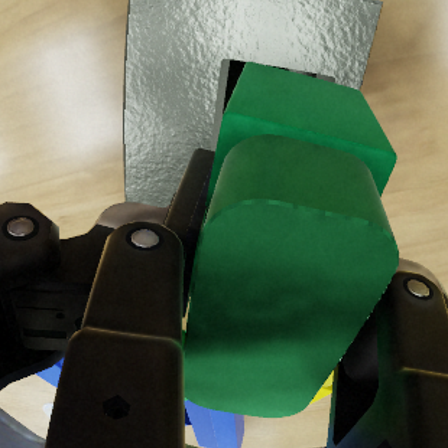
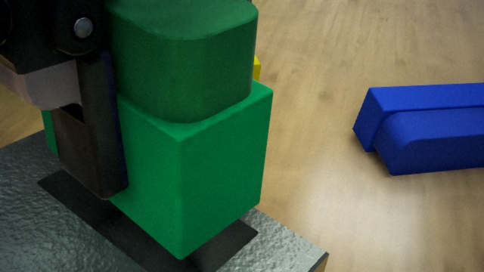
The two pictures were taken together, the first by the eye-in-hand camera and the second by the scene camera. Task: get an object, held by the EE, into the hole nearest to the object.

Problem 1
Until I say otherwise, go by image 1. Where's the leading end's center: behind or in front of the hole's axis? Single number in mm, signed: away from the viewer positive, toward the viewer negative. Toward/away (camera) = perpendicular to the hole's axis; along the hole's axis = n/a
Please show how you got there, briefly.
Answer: Image 1: leading end at [275, 177], hole at [261, 166]
Image 2: leading end at [149, 173], hole at [144, 206]
Let g be the gap along the axis, d the offset away from image 1's camera, and s the offset to the right in image 1
s ≈ 4.4 mm
In image 1 it looks 3.2 mm out along the axis: 0.49 g + 0.87 d - 0.03 s = 3.2
In image 2 it looks 10.0 mm out along the axis: 0.73 g - 0.44 d + 0.53 s = 10.0
Solving: g = 9.6 mm, d = -1.6 mm
So: -1.6
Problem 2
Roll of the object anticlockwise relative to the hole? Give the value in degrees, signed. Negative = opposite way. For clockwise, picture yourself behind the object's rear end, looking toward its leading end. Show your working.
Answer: Across its leading end, its midline runs from [222, 165] to [326, 189]
Matched to the hole, that would run from [222, 168] to [327, 186]
So it's rolled about 4° clockwise
So: -4
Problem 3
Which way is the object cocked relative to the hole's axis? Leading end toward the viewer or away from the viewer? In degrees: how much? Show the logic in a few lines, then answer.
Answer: Leading end at [275, 177]
50 mm back along its center line: [268, 312]
If it were straight, that would be at [278, 315]
The difference has a component of 2.8 px toward the viewer
At about 3.28 px/mm, that's 2.8 / 3.28 = 0.9 mm
Its rear end leans asin(0.9 / 50) = 1° that way, so its leading end points away from the viewer
So: 1 degree away
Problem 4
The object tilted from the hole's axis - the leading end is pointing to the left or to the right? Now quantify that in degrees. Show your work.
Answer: Leading end at [275, 177]
50 mm back along its center line: [268, 312]
If it were straight, that would be at [278, 315]
The difference has a component of 9.9 px to the left
At about 5.36 px/mm, that's 9.9 / 5.36 = 1.8 mm
Its rear end leans asin(1.8 / 50) = 2° that way, so its leading end points to the right
So: 2 degrees right
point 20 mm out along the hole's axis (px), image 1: [259, 202]
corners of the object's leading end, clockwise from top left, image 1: [246, 60], [362, 90], [297, 265], [206, 246]
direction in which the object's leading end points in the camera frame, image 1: [0.01, -0.49, 0.87]
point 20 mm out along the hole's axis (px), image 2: [144, 155]
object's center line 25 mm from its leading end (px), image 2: [145, 104]
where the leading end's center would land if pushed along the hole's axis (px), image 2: [149, 197]
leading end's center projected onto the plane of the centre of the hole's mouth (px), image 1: [275, 161]
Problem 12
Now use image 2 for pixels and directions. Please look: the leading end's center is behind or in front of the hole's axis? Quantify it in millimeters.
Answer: 4.4 mm behind
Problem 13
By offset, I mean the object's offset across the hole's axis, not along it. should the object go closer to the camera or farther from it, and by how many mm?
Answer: closer to the camera, 4.4 mm
